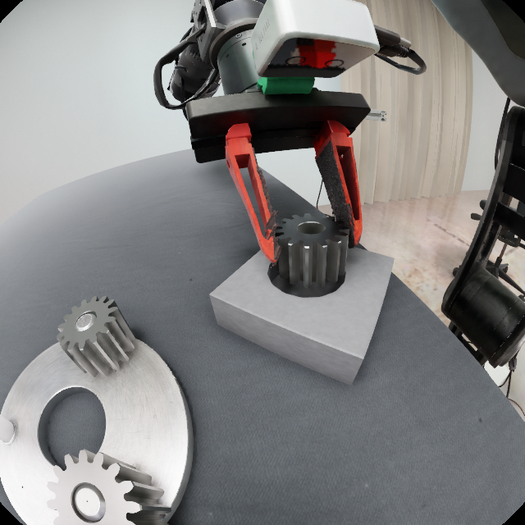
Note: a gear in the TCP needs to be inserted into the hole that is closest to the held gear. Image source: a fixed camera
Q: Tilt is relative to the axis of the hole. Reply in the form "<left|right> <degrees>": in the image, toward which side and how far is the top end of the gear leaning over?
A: left 2.0
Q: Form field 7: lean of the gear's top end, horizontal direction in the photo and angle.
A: Left, 2.0°
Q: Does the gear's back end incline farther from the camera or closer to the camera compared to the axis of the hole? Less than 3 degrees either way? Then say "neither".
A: neither
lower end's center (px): x=310, y=265
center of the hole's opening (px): x=306, y=270
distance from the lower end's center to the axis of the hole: 3.5 mm
